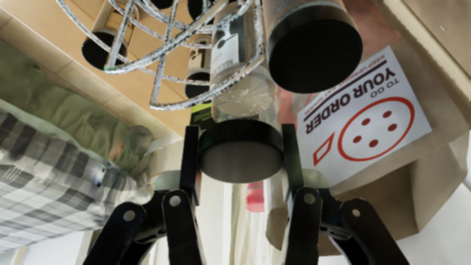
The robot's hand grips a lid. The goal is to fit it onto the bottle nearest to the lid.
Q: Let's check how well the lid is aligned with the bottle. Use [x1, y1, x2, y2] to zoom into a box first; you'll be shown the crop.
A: [150, 30, 300, 180]
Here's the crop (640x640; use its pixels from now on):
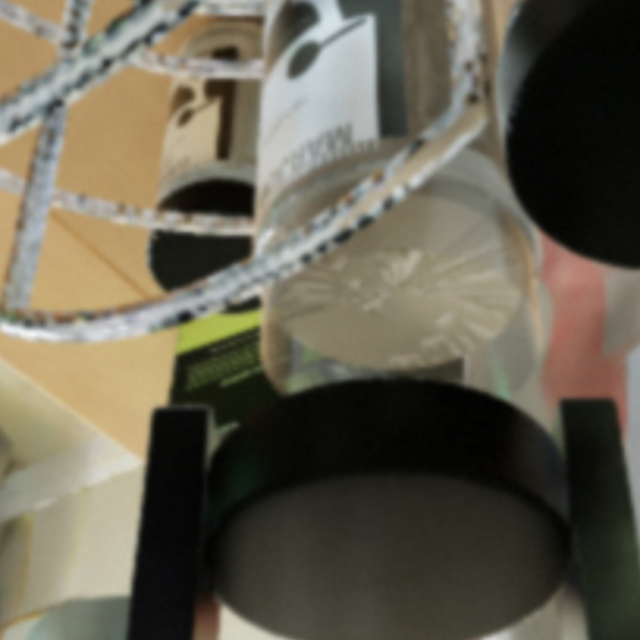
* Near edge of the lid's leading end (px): (380, 375)
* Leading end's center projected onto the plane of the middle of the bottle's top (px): (379, 276)

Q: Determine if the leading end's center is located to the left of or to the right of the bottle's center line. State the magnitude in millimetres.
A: 2.7 mm left

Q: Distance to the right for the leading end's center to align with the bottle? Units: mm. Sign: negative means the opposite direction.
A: +2.7

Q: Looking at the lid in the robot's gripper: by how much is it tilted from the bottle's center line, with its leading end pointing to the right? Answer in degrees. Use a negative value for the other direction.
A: 0
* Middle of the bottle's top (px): (398, 289)
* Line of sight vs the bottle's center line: 47°
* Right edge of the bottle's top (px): (525, 285)

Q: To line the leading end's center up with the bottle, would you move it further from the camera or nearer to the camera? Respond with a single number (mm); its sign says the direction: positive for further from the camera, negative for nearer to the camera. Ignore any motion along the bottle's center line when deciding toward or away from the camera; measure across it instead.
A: +2.9

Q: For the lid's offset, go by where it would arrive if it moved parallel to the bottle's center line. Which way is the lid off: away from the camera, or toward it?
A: toward
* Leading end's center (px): (385, 488)
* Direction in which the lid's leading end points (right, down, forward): [-0.01, -0.80, 0.60]
